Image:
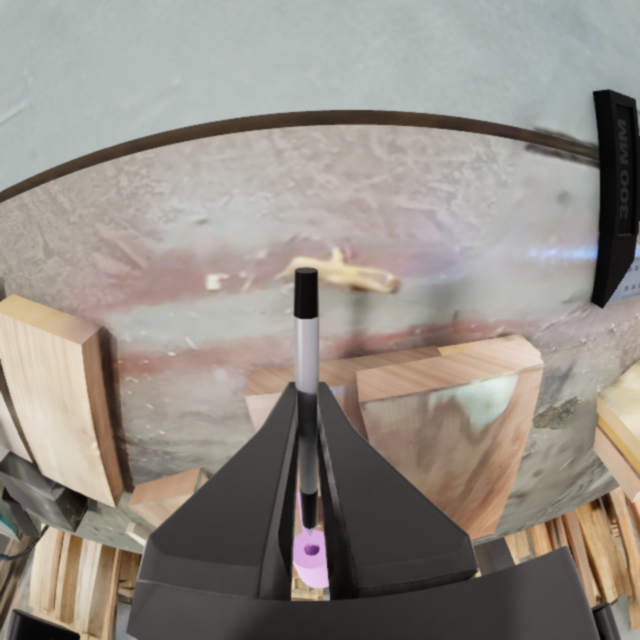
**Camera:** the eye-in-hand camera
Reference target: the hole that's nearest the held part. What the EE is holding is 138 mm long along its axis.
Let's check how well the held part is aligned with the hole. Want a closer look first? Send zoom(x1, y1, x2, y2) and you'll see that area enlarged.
zoom(260, 470, 360, 570)
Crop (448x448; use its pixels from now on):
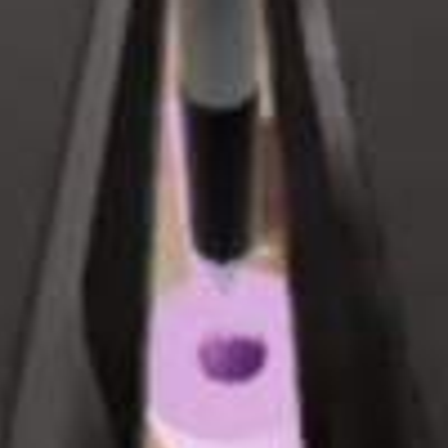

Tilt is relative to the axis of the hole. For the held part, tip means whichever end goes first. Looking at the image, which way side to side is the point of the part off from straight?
Left

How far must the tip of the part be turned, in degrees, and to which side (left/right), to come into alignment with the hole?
7 degrees, right

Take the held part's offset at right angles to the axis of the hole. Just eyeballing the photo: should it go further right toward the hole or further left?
It should go further left.
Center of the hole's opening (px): (232, 354)
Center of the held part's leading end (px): (224, 291)
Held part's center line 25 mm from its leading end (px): (221, 185)
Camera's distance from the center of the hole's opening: 20.0 cm
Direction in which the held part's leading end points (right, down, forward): [-0.01, 0.91, 0.41]
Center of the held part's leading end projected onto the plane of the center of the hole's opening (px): (244, 353)
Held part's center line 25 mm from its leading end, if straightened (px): (191, 189)
